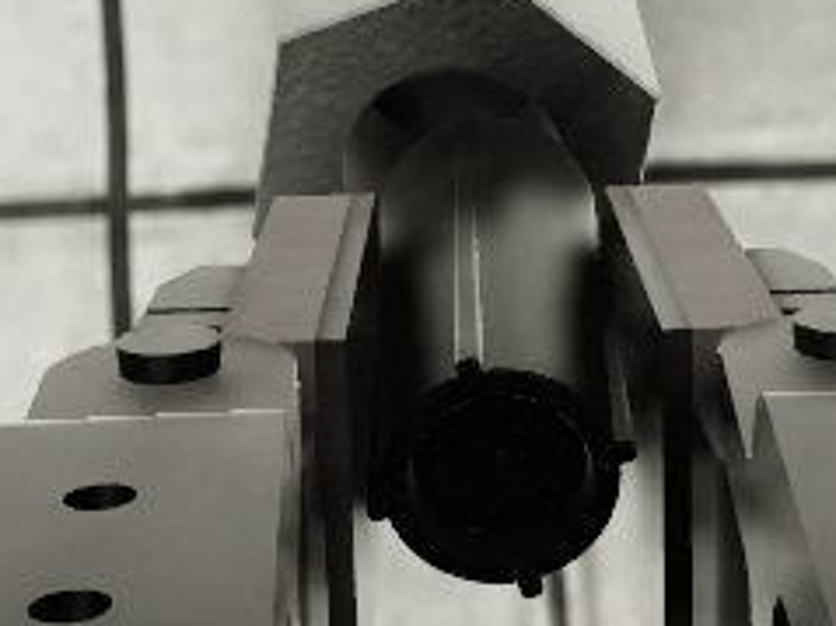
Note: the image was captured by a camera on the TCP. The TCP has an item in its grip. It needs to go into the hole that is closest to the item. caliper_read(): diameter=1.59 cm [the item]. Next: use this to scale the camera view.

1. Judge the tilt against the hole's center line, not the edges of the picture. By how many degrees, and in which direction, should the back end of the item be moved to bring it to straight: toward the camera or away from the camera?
5°, away from the camera

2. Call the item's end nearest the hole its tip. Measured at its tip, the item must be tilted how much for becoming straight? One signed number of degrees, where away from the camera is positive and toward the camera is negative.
-5°

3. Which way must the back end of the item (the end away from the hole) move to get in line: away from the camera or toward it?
Away from the camera

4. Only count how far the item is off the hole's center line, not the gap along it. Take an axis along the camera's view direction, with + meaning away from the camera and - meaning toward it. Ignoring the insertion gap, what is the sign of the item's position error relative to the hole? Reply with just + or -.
+

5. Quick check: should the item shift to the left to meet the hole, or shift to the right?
It should shift to the left.

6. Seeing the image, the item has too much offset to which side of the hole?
The right

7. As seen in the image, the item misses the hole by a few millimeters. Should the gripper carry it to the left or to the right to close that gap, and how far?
To the left, 2.3 mm
